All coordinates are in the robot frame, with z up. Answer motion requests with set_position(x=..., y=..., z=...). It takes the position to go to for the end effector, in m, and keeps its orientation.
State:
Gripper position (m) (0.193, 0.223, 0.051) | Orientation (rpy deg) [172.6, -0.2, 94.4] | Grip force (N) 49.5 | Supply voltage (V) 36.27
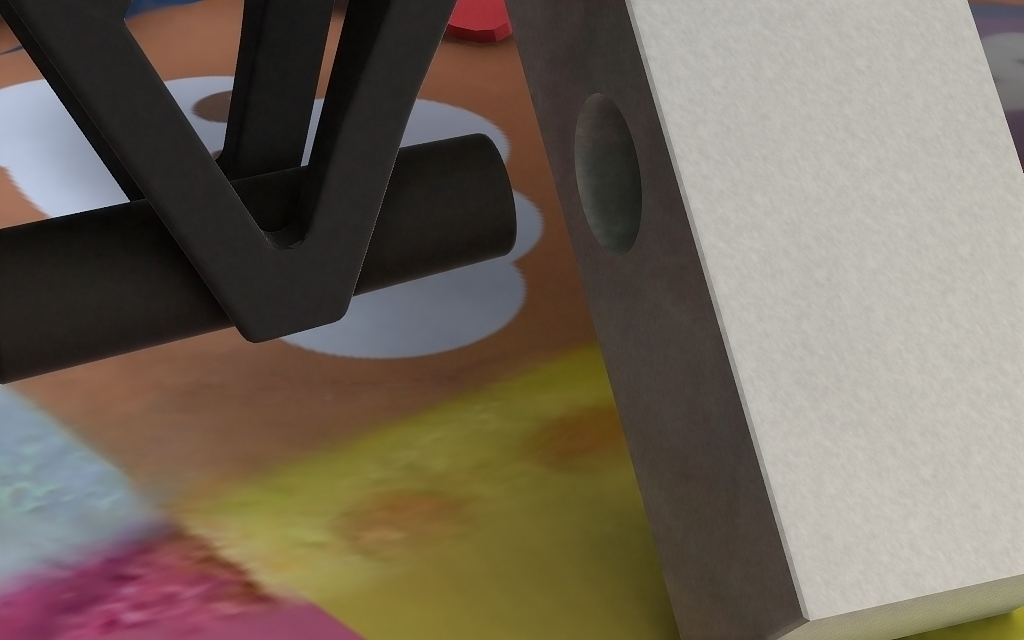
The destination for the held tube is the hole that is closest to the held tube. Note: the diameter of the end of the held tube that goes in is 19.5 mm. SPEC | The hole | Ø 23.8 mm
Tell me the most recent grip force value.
49.5 N
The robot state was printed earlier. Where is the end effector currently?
(0.193, 0.223, 0.051)
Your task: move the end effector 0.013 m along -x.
set_position(x=0.180, y=0.223, z=0.051)
